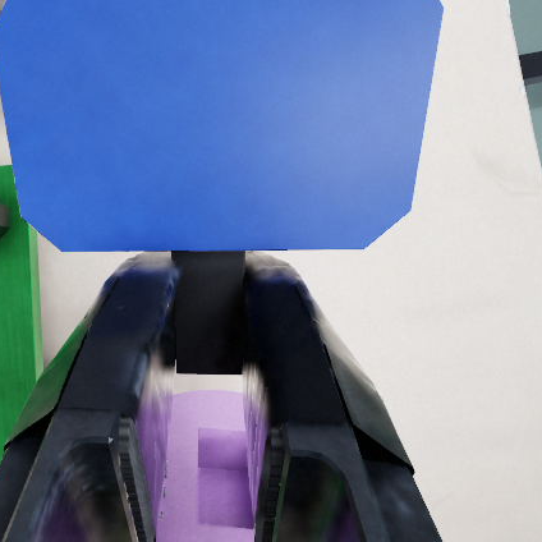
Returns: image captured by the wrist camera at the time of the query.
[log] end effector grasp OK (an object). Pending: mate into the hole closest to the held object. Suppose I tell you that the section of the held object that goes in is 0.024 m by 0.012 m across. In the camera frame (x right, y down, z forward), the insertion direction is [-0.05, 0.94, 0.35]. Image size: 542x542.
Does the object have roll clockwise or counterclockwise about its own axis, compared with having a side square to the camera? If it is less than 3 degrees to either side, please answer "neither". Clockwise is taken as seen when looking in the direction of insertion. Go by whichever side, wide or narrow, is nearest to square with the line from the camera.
neither
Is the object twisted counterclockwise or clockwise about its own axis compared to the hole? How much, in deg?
1 degree clockwise
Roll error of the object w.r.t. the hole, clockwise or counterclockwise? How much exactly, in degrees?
1 degree clockwise
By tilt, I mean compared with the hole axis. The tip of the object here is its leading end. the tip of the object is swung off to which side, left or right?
right
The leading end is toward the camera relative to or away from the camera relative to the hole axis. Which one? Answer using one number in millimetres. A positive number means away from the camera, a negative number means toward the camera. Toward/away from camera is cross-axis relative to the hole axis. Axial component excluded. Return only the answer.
0.3
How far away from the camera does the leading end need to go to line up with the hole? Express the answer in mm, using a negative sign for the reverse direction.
-0.3
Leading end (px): (209, 341)
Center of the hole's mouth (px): (230, 472)
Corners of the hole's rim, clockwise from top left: (198, 427), (257, 432), (272, 531), (196, 523)
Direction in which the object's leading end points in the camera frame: [0.04, 0.94, 0.35]
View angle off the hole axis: 44 degrees
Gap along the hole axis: 33.8 mm
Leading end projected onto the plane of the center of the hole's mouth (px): (198, 465)
